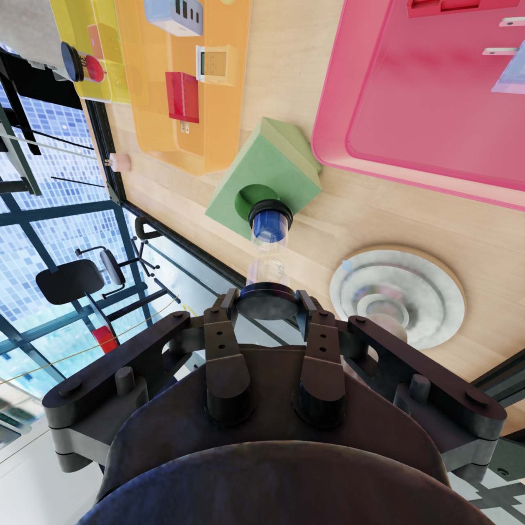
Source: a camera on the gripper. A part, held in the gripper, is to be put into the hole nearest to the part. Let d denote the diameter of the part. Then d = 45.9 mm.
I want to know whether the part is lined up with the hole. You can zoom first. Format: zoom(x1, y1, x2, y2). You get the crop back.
zoom(140, 130, 320, 310)
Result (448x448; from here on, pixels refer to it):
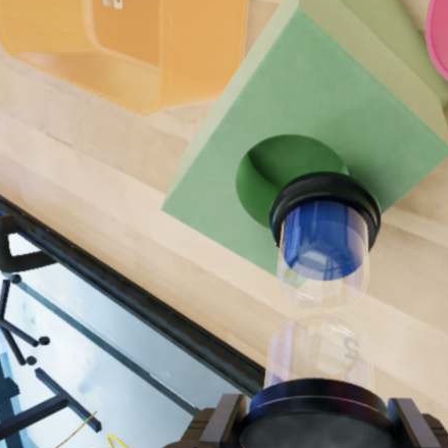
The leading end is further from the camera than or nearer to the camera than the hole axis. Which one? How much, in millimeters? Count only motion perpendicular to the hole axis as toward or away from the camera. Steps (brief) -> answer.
Leading end at [325, 217], hole at [292, 188]
Gap along the axis ≈ 8.5 mm
Pushed straight in, it lands at [325, 204]
Its miss has a component of 13.8 px further from the camera
Scale that way ≈ 2.01 px/mm
Offset = 13.8 / 2.01 = 6.9 mm
=> further, 6.9 mm
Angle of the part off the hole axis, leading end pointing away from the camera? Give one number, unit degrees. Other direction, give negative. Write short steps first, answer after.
If it were straight, the part would be seen about 37° from end-on
It's seen about 40° from end-on
Its rear end leans 40 - 37 = 3° further from the camera, so its leading end points nearer to the camera
=> -3
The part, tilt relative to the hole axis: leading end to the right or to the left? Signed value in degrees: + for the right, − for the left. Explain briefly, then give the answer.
Leading end at [325, 217]
50 mm back along its center line: [321, 310]
If it were straight, that would be at [322, 304]
The difference has a component of 0.2 px to the left
At about 2.82 px/mm, that's 0.2 / 2.82 = 0.1 mm
Its rear end leans asin(0.1 / 50) = 0° that way
=> 0
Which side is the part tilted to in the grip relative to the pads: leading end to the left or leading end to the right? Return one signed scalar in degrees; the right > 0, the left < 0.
2
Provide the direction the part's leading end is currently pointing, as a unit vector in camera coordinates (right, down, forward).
[0.05, -0.81, 0.59]
